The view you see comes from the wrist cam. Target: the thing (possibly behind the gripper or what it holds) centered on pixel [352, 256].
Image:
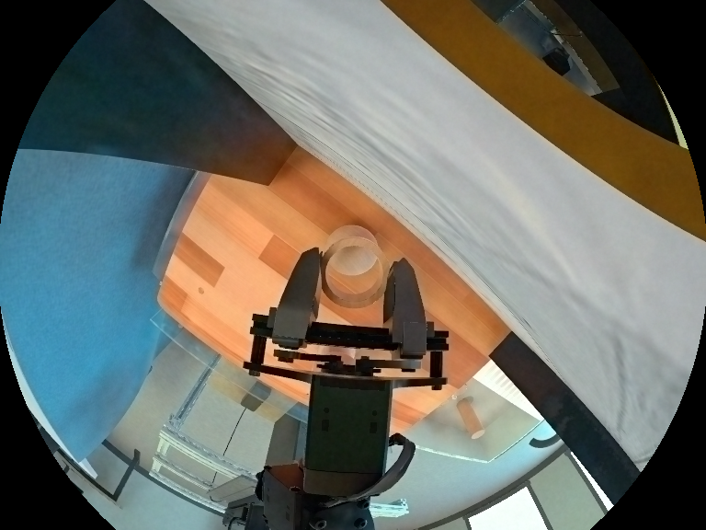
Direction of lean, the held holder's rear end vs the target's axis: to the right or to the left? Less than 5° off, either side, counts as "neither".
neither
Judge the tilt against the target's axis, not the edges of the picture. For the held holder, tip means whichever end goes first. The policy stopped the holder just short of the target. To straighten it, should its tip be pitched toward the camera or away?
Its tip should be pitched toward the camera.
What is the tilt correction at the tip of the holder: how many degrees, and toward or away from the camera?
7° toward the camera
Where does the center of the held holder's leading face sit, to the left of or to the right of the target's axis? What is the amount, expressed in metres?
0.000 m
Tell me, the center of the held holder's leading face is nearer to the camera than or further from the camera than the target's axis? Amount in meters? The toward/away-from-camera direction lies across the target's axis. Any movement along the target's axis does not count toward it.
0.001 m further
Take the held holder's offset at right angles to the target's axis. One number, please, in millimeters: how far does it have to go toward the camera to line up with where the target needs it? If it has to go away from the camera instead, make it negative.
+1 mm
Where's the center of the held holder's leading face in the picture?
[353, 269]
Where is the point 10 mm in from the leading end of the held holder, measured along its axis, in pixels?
[354, 272]
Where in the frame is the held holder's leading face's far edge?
[358, 300]
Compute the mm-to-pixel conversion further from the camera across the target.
1.3
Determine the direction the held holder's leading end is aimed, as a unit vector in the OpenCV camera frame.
[-0.02, -0.18, 0.98]
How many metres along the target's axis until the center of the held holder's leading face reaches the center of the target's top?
Can't tell exactly from this far: roughly 0.015 to 0.034 m. A closer look would settle it.
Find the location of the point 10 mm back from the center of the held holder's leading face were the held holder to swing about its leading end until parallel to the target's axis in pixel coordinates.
[354, 274]
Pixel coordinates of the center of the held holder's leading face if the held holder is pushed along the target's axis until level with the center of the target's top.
[352, 258]
